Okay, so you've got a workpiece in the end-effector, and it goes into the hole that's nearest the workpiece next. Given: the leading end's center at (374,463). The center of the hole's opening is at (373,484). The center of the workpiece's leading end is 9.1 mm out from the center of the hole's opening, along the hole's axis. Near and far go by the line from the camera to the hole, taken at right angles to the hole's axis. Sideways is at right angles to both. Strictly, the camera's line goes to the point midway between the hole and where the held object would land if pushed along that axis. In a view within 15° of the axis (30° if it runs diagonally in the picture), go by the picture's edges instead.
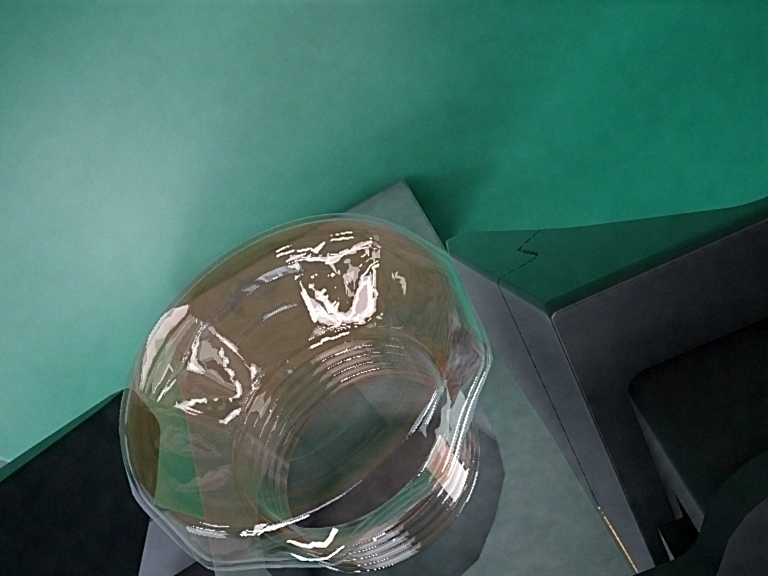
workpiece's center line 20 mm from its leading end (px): (333,416)
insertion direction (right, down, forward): [0.38, 0.57, 0.73]
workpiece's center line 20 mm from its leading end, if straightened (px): (332,419)
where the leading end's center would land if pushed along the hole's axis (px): (391,481)
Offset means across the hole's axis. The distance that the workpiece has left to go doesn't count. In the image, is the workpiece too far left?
No
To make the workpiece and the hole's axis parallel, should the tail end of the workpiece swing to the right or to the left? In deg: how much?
1 degree left
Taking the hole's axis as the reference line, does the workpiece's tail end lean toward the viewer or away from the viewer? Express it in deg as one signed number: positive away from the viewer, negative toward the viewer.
1
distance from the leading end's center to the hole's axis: 4.0 mm
